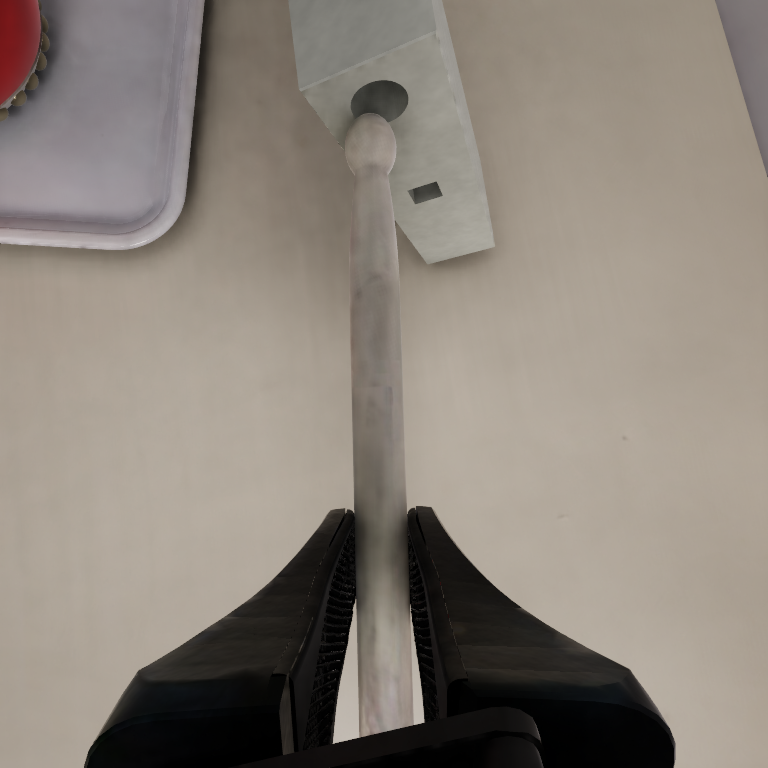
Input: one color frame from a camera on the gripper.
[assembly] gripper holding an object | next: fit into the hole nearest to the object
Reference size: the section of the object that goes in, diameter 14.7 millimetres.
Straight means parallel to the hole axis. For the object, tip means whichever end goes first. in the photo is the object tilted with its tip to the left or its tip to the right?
right
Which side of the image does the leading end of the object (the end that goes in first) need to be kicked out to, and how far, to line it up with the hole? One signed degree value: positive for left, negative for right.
6°
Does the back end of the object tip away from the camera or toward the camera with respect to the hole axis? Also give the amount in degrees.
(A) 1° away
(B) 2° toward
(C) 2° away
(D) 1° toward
C
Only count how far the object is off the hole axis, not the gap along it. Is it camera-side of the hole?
No.
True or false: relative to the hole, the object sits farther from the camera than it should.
True
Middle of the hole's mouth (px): x=379, y=103
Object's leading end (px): x=369, y=117
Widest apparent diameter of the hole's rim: 59 px
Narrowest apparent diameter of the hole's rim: 43 px
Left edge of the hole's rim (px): x=350, y=109
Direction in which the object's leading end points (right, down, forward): [-0.03, -1.00, 0.08]
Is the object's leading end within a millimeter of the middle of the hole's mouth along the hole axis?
Yes
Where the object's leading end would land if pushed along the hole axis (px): x=369, y=115
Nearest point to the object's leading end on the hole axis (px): x=379, y=105
